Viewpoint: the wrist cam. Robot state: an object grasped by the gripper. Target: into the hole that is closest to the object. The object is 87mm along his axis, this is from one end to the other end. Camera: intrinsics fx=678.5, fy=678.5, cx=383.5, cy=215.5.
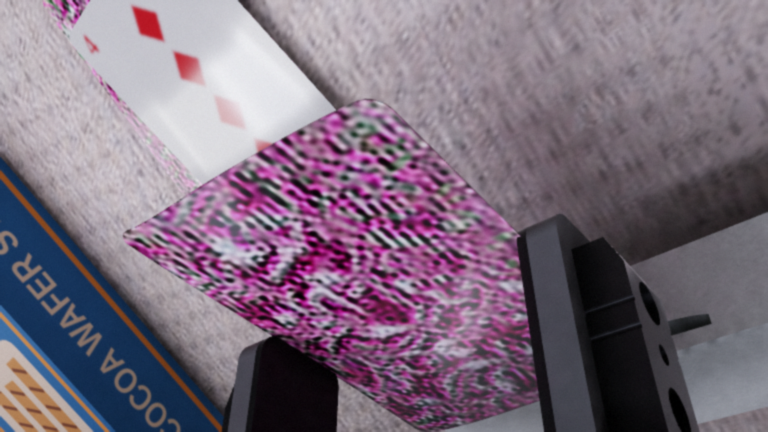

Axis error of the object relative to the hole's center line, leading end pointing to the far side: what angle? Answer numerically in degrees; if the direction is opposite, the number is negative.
0

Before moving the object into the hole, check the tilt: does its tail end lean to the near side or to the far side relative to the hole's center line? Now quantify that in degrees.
0°

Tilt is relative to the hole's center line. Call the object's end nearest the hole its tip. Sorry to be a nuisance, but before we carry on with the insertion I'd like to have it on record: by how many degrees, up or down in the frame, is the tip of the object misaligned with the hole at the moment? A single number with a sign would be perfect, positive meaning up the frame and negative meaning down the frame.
-3°

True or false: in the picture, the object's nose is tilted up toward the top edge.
False

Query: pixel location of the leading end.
[528, 404]

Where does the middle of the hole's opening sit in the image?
[579, 355]

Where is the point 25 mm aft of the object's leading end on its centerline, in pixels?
[464, 355]

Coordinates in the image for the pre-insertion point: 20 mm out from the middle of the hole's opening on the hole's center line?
[533, 319]

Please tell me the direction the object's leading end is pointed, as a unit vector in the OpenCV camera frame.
[0.62, 0.54, 0.56]

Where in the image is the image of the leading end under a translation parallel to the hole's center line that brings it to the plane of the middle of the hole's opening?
[551, 418]

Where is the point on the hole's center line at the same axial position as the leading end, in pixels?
[557, 338]

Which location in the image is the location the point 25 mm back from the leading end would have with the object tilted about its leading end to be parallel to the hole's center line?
[460, 360]

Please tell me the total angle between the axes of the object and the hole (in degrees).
3
